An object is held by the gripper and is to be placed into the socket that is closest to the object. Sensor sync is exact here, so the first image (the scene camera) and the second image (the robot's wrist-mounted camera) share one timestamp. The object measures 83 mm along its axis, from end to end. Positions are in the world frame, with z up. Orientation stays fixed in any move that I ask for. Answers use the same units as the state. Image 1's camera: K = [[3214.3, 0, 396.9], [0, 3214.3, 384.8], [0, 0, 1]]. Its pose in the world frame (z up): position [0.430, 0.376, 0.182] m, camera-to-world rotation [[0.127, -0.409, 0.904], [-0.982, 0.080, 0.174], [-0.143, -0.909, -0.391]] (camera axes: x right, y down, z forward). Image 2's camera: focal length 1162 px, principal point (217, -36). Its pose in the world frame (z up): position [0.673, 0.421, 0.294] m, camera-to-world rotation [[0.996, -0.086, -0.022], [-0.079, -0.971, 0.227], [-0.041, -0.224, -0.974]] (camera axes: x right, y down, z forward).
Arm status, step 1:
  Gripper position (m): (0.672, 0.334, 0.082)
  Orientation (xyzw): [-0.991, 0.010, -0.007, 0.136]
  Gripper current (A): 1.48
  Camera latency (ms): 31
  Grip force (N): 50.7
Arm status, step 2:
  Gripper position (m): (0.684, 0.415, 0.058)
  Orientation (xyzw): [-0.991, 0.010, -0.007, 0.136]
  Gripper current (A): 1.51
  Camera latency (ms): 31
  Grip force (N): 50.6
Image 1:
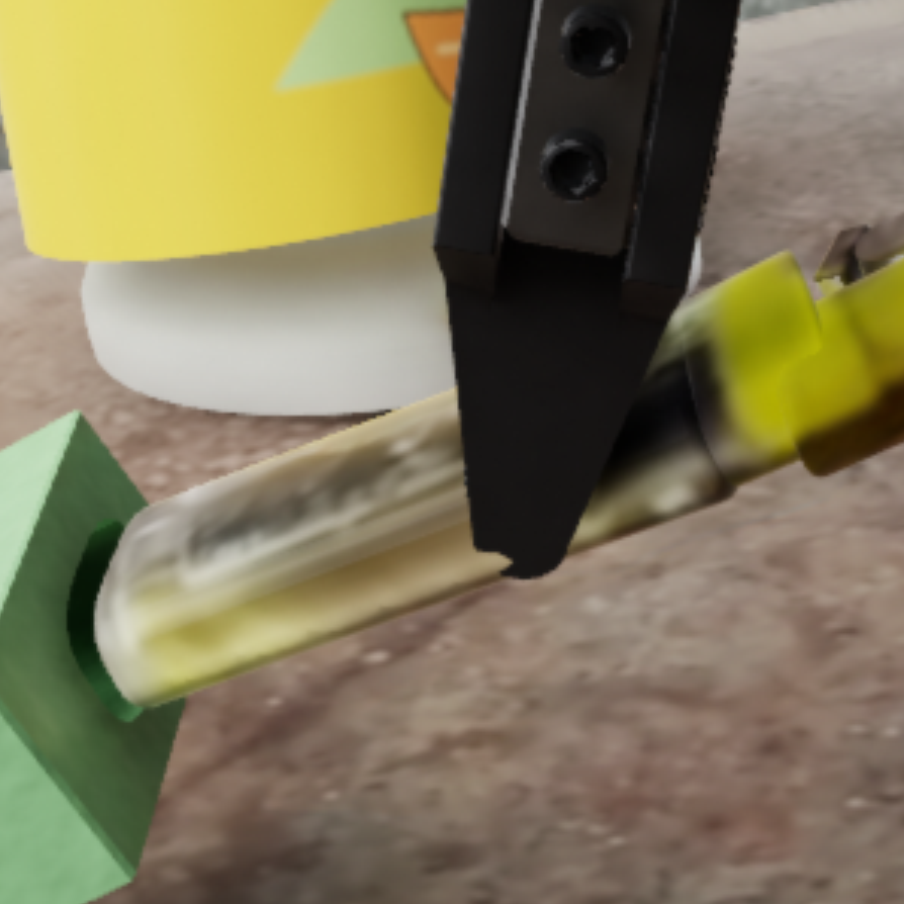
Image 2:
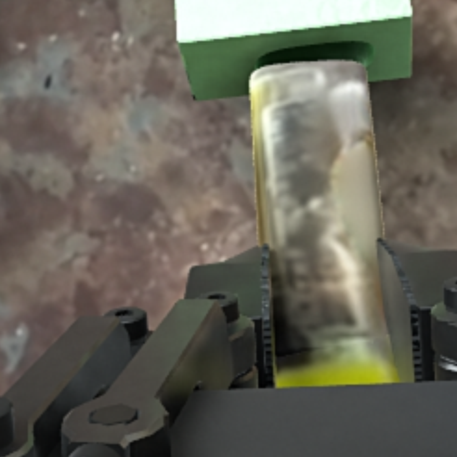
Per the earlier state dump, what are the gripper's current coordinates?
(0.684, 0.415, 0.058)

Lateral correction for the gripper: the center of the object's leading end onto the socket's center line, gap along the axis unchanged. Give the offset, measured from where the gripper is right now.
(0.002, 0.000, 0.000)

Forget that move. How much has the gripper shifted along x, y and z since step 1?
(0.012, 0.081, -0.024)
